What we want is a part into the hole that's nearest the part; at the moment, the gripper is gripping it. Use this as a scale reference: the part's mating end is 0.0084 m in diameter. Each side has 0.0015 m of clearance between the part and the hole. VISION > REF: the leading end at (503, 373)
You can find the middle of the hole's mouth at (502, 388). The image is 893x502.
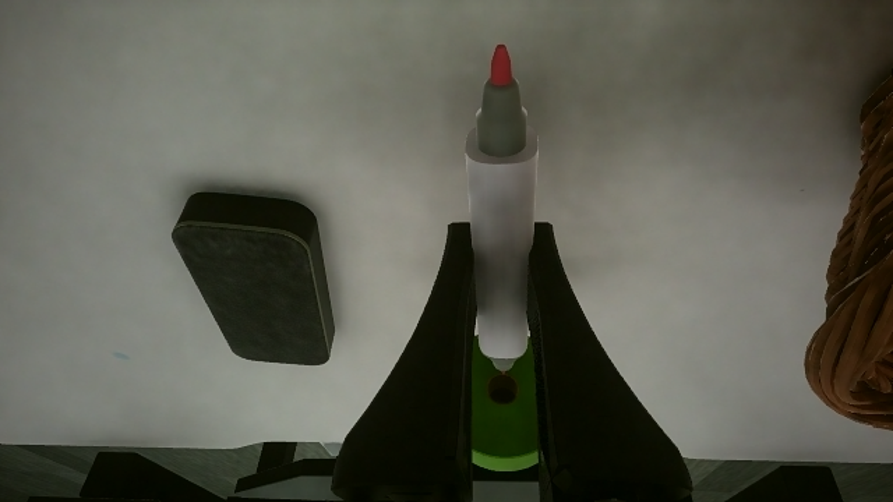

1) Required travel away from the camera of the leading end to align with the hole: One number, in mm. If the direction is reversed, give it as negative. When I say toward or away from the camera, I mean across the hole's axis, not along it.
-2

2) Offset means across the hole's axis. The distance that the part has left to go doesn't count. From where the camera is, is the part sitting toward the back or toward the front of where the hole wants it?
back

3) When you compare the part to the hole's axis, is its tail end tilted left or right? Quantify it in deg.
0°

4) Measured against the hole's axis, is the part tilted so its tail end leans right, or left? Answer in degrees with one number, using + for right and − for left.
0

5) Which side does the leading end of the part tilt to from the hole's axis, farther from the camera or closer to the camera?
Closer

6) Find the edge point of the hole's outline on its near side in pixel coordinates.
(502, 403)

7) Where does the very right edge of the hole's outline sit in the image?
(517, 389)

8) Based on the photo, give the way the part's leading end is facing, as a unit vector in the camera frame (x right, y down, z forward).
[0.08, 0.69, 0.72]

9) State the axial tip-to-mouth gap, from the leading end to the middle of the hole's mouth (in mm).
9

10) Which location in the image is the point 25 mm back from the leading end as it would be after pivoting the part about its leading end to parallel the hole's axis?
(503, 341)
